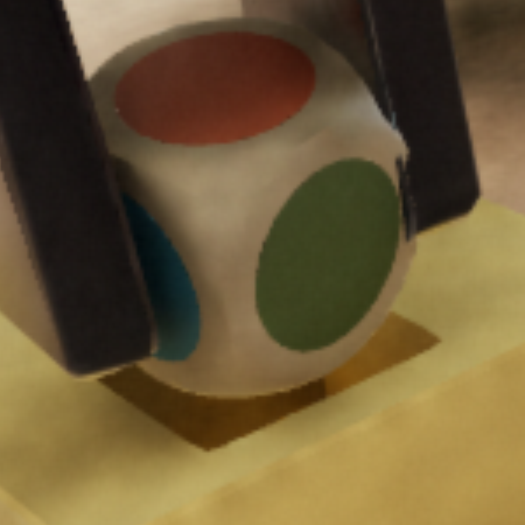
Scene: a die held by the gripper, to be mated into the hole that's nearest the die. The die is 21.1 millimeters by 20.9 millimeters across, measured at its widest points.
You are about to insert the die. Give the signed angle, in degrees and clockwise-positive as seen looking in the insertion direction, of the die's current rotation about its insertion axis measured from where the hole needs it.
-11°
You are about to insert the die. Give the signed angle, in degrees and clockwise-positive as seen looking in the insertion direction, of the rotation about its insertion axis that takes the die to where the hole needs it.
+11°
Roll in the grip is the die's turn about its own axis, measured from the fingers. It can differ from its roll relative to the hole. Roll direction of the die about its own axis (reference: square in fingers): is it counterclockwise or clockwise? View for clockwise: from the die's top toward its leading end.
counterclockwise
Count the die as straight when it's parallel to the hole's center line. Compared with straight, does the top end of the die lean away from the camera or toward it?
toward
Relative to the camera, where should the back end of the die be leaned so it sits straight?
Away from the camera
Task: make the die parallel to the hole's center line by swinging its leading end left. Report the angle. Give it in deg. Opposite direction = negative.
-4
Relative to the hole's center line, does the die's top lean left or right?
right
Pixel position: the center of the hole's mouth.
(257, 353)
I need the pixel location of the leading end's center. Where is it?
(251, 318)
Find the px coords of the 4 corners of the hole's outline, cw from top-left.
(74, 365), (301, 264), (449, 340), (206, 454)
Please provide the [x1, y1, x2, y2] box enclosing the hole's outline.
[74, 264, 449, 454]
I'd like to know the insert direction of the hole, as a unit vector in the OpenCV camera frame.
[0.21, 0.83, 0.53]
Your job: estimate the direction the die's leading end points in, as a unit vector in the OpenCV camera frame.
[0.12, 0.71, 0.69]
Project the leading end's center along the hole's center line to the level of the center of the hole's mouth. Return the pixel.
(259, 353)
